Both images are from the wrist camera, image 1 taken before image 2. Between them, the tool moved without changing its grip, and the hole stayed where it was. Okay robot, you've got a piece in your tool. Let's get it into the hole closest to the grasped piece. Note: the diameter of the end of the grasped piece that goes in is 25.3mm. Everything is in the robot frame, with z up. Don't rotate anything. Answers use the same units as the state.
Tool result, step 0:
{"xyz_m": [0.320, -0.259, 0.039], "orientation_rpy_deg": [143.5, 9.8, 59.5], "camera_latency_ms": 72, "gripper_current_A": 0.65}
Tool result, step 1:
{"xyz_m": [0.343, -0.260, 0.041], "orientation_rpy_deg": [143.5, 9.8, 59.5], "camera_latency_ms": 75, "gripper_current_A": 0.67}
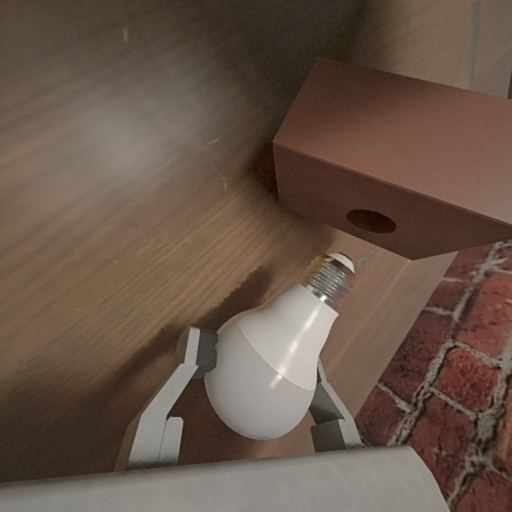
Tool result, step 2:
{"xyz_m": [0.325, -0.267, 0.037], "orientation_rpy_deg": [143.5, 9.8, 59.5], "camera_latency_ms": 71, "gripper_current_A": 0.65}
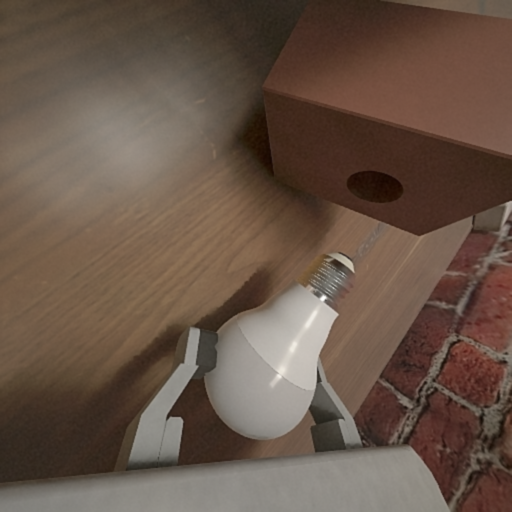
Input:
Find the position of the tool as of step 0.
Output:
[0.320, -0.259, 0.039]
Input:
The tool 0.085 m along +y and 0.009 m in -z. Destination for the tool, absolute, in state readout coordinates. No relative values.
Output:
[0.325, -0.182, 0.028]
